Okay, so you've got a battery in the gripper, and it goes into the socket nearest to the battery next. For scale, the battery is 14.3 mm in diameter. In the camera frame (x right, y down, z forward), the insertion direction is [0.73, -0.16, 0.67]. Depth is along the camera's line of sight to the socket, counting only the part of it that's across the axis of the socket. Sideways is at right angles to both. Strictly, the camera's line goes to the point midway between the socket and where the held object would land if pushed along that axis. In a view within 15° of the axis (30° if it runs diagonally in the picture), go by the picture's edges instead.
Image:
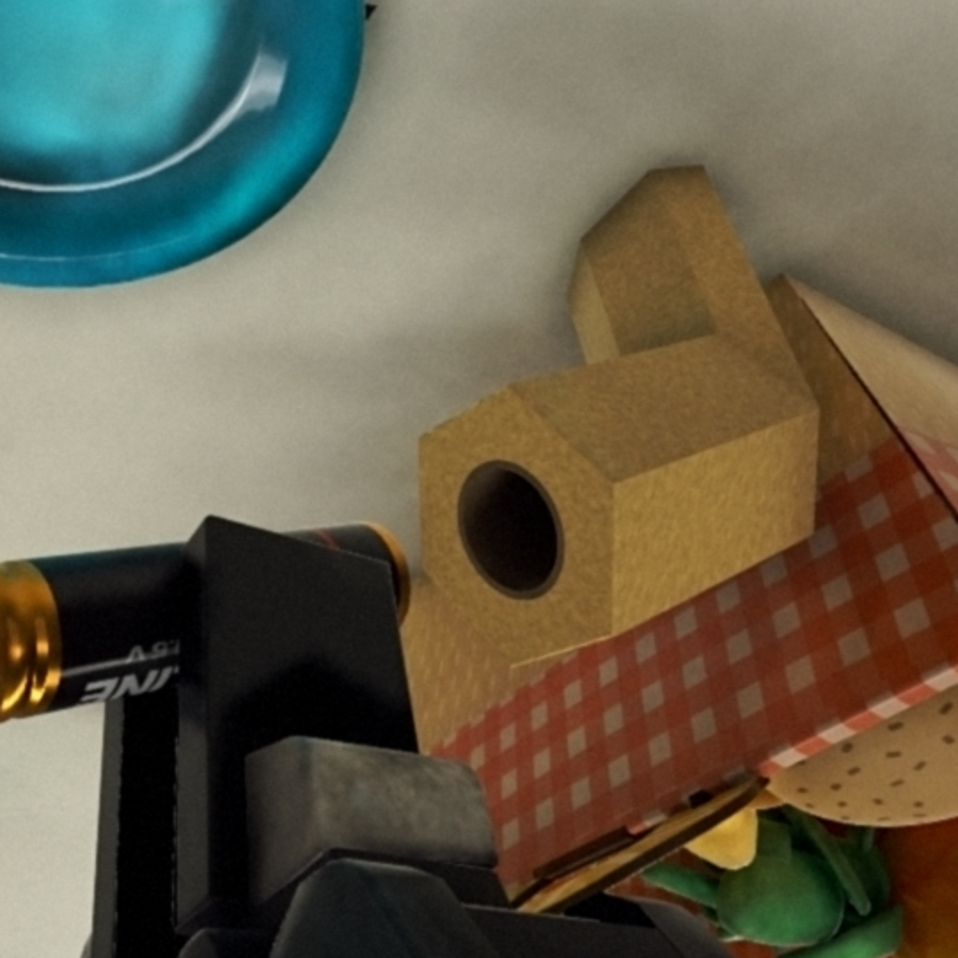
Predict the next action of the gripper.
Tilt the battery's tail end 8° down in the image and 5° farther from the camera, pivoting on its leading end. Move the battery 3.9 mm farther from the camera. Then slide it straight in.

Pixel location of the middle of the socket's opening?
[508, 530]

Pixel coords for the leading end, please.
[373, 580]

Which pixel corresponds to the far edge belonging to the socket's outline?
[468, 545]

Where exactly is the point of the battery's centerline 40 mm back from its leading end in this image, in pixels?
[63, 631]

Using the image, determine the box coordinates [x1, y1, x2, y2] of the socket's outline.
[463, 469, 557, 591]

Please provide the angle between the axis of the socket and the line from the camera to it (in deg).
45°

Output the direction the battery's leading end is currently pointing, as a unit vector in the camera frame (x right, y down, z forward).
[0.72, 0.00, 0.70]

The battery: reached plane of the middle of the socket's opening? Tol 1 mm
No

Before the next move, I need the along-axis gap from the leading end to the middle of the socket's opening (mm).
28.2 mm

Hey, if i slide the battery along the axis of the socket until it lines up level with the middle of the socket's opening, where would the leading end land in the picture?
[527, 523]

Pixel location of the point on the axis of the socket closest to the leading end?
[354, 587]

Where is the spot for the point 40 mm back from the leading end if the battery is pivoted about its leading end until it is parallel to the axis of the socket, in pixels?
[63, 696]
